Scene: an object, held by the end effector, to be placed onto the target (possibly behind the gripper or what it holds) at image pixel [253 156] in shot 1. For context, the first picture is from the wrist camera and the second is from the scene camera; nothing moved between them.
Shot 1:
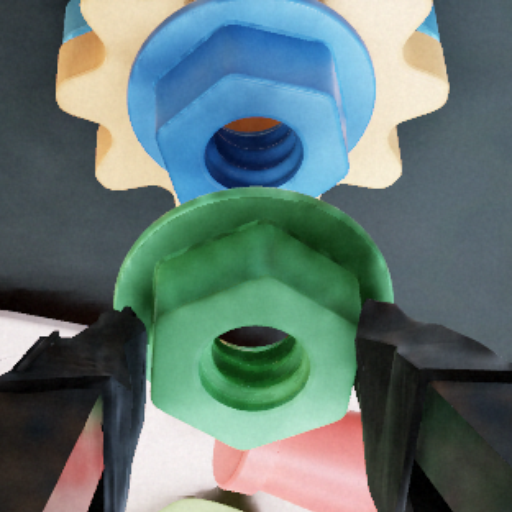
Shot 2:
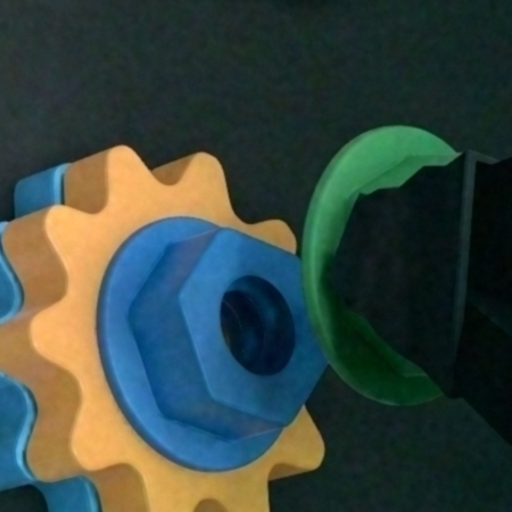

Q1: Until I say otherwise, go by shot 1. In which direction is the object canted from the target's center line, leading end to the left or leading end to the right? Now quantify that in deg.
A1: 0°

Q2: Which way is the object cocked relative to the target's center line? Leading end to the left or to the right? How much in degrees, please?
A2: 0°

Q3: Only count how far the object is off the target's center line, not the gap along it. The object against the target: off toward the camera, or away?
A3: away

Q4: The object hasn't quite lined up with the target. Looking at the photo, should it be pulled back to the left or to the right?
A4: It should be pulled back to the right.

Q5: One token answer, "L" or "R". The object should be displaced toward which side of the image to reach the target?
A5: R

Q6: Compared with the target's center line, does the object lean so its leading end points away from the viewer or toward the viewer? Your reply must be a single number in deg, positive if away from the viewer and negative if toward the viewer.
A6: +11

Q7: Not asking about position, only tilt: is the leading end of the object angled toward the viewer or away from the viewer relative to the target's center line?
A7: away

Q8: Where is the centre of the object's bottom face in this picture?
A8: (252, 304)

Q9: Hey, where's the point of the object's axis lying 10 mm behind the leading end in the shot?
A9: (253, 356)

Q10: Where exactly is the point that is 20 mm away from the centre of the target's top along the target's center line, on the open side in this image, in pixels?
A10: (258, 268)

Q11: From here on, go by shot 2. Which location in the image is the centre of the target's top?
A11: (259, 326)

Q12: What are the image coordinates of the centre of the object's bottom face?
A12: (394, 265)

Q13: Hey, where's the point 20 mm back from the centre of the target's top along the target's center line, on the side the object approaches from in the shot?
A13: (371, 293)

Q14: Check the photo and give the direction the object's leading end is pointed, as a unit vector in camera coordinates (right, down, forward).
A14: [-0.64, 0.04, 0.77]

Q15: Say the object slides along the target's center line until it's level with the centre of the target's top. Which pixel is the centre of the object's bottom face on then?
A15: (260, 305)

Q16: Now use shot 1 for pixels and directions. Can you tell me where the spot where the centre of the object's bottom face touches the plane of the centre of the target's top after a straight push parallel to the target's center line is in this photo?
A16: (247, 172)
